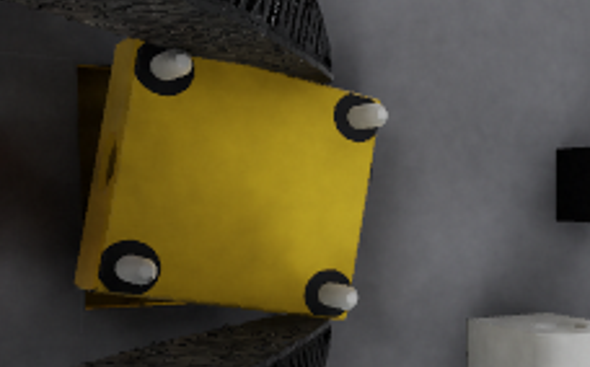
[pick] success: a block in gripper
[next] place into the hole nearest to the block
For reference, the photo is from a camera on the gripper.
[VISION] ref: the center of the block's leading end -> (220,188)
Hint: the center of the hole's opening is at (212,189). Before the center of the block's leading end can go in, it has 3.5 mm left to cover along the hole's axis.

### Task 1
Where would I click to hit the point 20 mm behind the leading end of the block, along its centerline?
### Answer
(253,187)
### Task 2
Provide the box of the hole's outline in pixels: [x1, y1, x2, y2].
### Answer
[73, 59, 329, 313]
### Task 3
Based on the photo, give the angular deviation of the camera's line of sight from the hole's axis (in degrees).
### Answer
15
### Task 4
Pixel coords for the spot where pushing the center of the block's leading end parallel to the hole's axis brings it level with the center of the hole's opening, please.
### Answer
(215,188)
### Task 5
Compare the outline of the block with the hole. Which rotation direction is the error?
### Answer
Clockwise
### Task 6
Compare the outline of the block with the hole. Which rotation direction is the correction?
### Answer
Counterclockwise
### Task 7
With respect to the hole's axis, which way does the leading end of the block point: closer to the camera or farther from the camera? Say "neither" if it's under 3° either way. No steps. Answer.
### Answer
neither
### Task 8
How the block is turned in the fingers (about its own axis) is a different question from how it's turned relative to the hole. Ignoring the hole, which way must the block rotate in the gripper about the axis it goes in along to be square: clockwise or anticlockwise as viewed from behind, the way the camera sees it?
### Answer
anticlockwise
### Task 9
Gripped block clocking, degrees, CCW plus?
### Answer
-9°
